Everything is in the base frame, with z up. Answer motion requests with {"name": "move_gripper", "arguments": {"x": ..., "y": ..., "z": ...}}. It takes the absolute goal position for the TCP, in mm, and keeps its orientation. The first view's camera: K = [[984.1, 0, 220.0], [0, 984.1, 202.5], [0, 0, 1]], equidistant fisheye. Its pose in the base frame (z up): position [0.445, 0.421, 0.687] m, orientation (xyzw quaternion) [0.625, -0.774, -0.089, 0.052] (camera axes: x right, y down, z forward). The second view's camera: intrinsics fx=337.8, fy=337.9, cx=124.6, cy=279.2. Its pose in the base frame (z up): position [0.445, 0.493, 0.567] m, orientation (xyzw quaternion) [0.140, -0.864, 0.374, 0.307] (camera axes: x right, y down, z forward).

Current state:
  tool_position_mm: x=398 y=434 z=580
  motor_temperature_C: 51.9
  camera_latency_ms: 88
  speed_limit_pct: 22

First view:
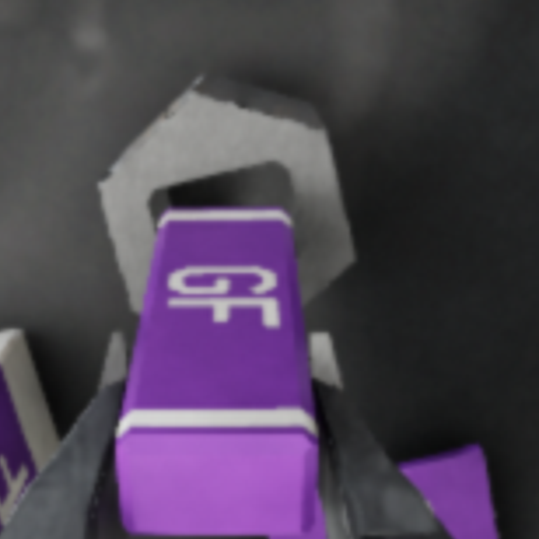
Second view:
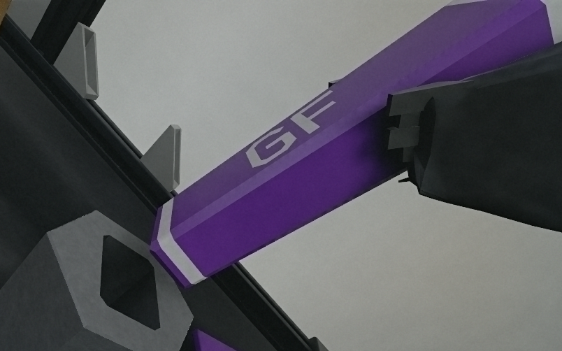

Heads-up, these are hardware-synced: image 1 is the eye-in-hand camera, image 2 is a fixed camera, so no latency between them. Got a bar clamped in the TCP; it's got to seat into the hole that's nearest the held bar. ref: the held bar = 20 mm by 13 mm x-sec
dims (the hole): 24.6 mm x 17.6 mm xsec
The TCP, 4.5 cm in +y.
{"name": "move_gripper", "arguments": {"x": 398, "y": 479, "z": 580}}
